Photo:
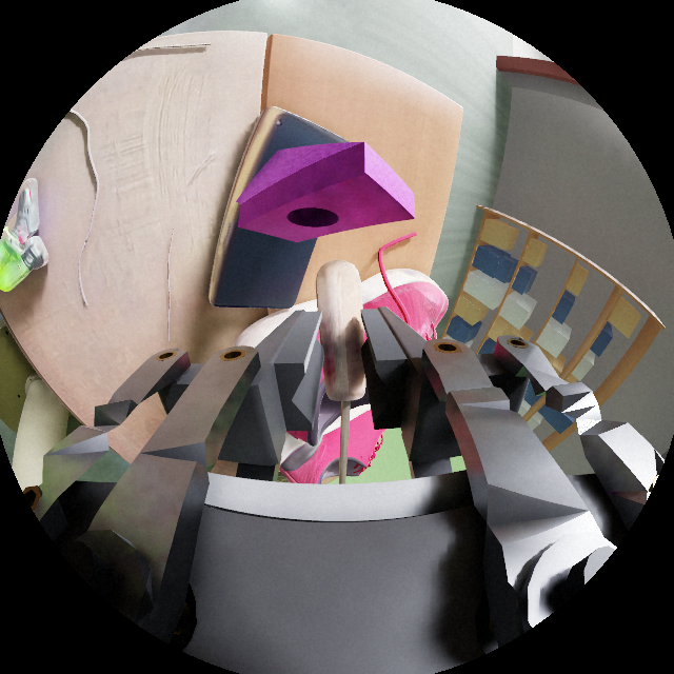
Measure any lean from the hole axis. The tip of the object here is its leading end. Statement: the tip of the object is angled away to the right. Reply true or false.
false
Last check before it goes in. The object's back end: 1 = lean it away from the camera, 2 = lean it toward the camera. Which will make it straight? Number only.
1
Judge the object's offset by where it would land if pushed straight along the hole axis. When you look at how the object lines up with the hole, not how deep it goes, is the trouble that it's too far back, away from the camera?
No
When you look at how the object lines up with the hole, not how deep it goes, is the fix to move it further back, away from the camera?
Yes
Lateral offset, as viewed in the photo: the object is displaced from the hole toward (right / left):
Right
